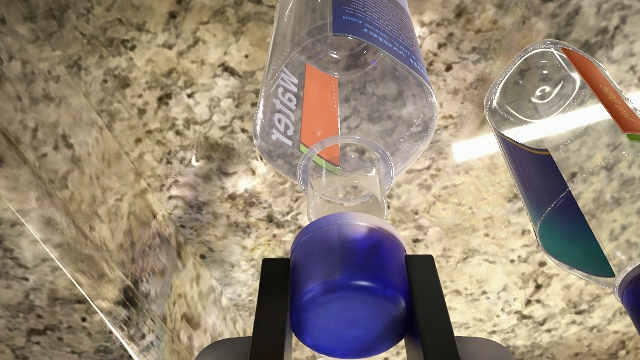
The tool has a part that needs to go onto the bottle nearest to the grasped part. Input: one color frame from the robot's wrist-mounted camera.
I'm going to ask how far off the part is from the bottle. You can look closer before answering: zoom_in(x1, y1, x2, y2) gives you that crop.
zoom_in(210, 20, 500, 310)
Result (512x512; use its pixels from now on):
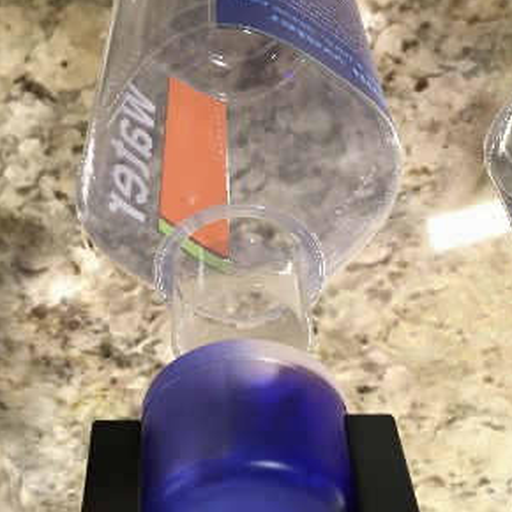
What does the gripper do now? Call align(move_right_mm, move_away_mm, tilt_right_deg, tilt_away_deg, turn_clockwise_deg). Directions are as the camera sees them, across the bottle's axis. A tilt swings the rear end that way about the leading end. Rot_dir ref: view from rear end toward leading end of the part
align(0.2, 8.2, -1, 0, 0)
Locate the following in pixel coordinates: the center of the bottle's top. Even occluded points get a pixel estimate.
(242, 340)
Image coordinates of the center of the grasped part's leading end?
(243, 415)
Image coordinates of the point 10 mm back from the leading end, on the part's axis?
(246, 465)
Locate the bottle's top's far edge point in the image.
(244, 393)
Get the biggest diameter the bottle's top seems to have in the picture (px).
144
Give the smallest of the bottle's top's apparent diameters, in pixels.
109
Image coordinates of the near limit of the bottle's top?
(240, 282)
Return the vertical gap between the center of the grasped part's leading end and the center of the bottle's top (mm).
27.1
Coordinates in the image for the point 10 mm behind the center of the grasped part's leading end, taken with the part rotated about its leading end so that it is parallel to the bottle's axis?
(245, 465)
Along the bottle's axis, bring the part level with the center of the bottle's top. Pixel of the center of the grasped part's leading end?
(239, 303)
